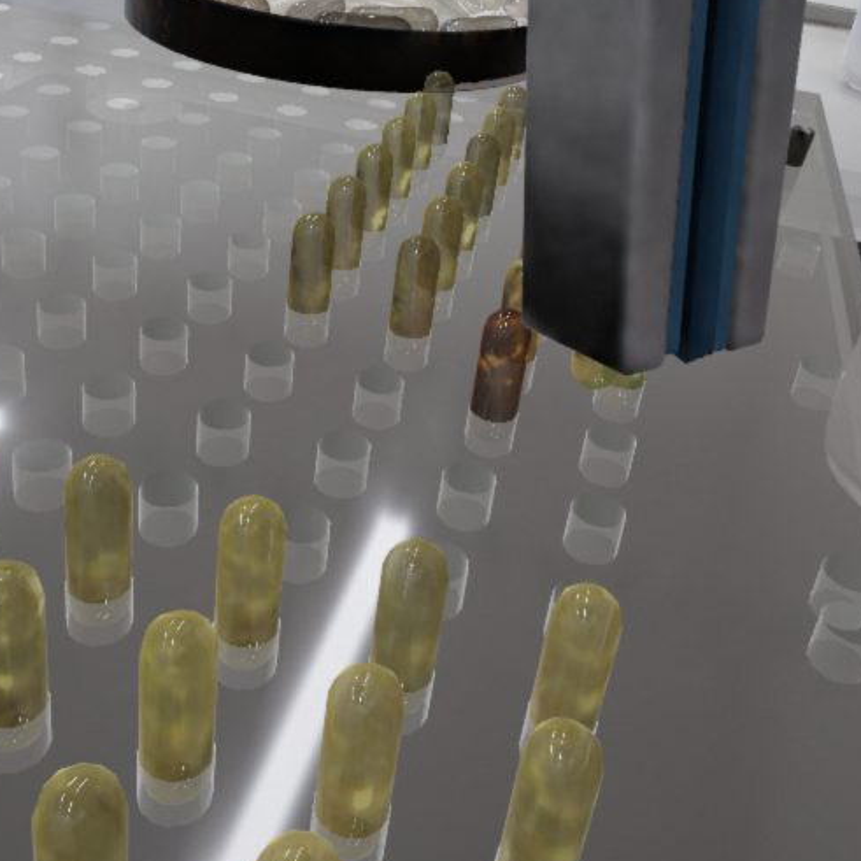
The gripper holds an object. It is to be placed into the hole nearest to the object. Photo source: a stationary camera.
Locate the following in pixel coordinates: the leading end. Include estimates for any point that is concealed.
[590, 385]
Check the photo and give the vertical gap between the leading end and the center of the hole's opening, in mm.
4.7 mm
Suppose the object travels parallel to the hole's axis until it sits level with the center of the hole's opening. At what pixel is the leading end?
[584, 416]
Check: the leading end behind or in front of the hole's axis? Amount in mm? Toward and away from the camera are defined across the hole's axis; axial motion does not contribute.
behind, 3.2 mm
